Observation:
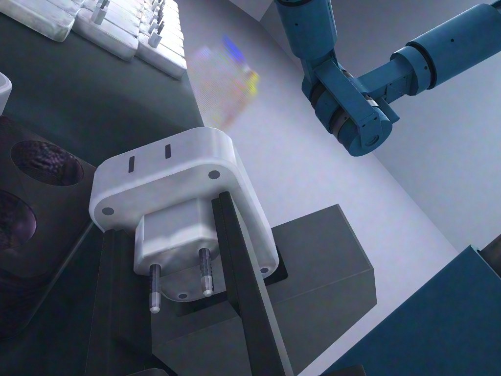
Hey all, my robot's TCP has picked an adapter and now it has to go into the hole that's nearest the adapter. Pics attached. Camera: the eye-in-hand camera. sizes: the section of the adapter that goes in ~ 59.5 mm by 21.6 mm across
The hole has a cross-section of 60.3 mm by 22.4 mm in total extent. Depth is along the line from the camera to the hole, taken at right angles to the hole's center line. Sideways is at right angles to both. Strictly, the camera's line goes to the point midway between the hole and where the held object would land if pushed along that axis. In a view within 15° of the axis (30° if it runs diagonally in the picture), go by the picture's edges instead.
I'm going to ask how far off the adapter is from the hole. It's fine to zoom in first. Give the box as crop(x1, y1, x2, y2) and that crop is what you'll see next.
crop(130, 140, 360, 370)
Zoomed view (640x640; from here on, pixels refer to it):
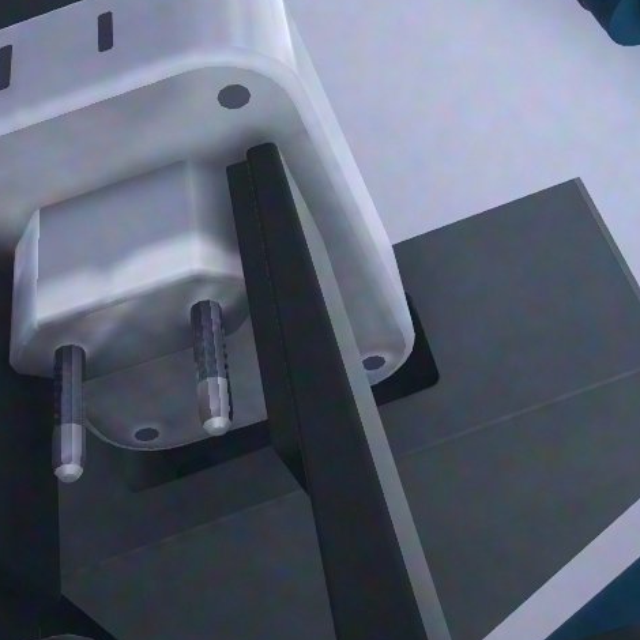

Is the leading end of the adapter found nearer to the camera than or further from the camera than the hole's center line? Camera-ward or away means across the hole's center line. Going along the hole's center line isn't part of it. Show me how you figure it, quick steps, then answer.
Leading end at [267, 372], hole at [272, 388]
Gap along the axis ≈ 2.6 mm
Pushed straight in, it lands at [272, 379]
Its miss has a component of 8.0 px further from the camera
Scale that way ≈ 4.43 px/mm
Offset = 8.0 / 4.43 = 1.8 mm
Answer: Further

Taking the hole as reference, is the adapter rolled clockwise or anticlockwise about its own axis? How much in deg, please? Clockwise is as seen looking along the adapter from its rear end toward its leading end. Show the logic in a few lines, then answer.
Across its leading end, its midline runs from [154, 408] to [383, 335]
Matched to the hole, that would run from [155, 415] to [381, 329]
So it's rolled about 4° clockwise
Answer: Clockwise, 4°

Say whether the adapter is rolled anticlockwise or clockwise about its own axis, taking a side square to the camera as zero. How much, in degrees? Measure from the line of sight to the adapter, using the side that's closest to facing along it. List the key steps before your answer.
Across its leading end, its midline runs from [154, 408] to [383, 335]
Square to the camera, that would run from [164, 444] to [367, 303]
So it's rolled about 21° clockwise
Answer: Clockwise, 21°

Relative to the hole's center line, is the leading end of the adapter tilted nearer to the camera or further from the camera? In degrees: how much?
Nearer, 1°

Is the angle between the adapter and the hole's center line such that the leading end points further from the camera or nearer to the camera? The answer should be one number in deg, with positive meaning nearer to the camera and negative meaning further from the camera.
1

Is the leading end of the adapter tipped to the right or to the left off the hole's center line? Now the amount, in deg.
Right, 1°

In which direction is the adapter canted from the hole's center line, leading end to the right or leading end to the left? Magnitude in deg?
Right, 1°
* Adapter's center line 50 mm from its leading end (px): [160, 210]
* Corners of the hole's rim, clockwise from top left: [117, 393], [408, 286], [442, 383], [128, 497]
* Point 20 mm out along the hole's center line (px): [237, 331]
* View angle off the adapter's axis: 36°
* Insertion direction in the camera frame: [0.27, 0.66, 0.71]
